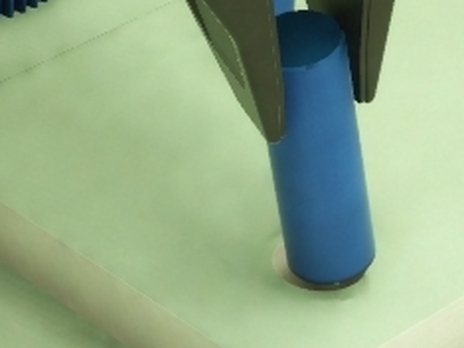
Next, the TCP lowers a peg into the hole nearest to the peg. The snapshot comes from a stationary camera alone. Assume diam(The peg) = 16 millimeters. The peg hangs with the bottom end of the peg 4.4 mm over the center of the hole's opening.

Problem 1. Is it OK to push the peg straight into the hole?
Not yet. Swing the peg's rear end 10.0° right and 8.0° to the far side, pivoting on its bottom. Move the peg 2 mm left and 4 mm to the far side. Then guide it straight in.
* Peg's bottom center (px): (331, 255)
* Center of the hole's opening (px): (319, 262)
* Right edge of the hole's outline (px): (366, 265)
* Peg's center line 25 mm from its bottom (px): (314, 150)
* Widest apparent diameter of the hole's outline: 94 px
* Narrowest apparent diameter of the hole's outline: 55 px
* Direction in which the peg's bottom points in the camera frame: [0.12, 0.75, 0.65]
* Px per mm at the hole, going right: 5.6
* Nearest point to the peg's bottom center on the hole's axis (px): (321, 241)
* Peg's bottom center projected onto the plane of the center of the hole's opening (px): (330, 275)
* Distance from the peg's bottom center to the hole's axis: 4 mm
